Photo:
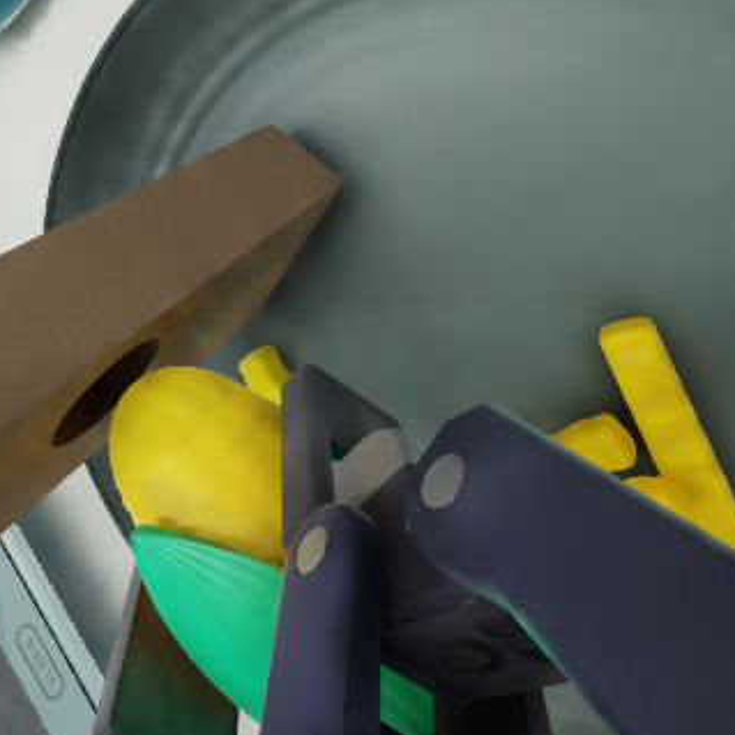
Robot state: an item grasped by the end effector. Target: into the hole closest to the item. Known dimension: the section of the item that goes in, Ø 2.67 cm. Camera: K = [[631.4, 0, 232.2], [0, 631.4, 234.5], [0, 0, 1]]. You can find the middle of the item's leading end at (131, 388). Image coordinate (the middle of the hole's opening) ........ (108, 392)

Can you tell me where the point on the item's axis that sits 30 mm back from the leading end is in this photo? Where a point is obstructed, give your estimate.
(247, 506)
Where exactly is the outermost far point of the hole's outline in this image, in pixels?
(119, 402)
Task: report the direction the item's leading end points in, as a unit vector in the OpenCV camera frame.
[-0.73, -0.61, 0.31]
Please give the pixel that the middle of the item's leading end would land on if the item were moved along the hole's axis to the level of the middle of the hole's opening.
(120, 377)
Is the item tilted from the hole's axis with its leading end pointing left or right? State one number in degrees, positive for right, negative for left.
1
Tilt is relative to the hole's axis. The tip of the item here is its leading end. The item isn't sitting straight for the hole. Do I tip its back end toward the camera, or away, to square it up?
Away
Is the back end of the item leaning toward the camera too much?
Yes
